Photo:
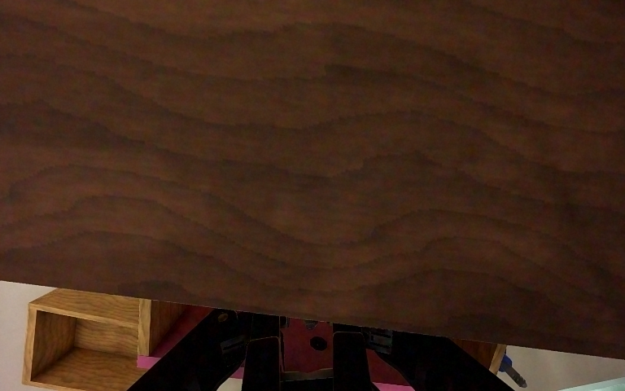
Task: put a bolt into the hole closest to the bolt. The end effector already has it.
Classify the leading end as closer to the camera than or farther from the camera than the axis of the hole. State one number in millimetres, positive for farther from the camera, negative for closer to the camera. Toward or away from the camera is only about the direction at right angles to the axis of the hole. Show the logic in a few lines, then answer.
Leading end at [310, 327], hole at [318, 342]
Gap along the axis ≈ 9.1 mm
Pushed straight in, it lands at [308, 339]
Its miss has a component of 0.4 px farther from the camera
Scale that way ≈ 1.15 px/mm
Offset = 0.4 / 1.15 = 0.3 mm
=> 0.3

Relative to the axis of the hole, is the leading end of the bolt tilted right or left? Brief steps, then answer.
Leading end at [310, 327]
10 mm back along its center line: [309, 314]
If it were straight, that would be at [313, 314]
The difference has a component of 3.4 px left
At about 1.53 px/mm, that's 3.4 / 1.53 = 2.2 mm
Its tail end leans asin(2.2 / 10) = 13° that way, so its leading end points right
=> right

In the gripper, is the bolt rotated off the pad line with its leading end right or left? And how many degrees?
Can't tell exactly from this view: somewhere between 27 degrees left and 7 degrees right. I'd look again from closer, or from another side.

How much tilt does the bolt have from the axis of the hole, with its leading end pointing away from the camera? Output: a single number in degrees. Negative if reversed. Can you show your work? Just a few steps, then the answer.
Leading end at [310, 327]
10 mm back along its center line: [309, 314]
If it were straight, that would be at [313, 314]
The difference has a component of 0.5 px closer to the camera
At about 1.01 px/mm, that's 0.5 / 1.01 = 0.5 mm
Its tail end leans asin(0.5 / 10) = 3° that way, so its leading end points farther from the camera
=> 3
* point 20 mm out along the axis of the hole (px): [323, 315]
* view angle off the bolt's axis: 50 degrees
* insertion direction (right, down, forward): [-0.16, 0.97, 0.17]
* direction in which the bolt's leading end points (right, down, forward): [0.06, 0.98, 0.18]
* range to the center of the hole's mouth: 18.3 cm
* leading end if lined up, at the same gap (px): [321, 330]
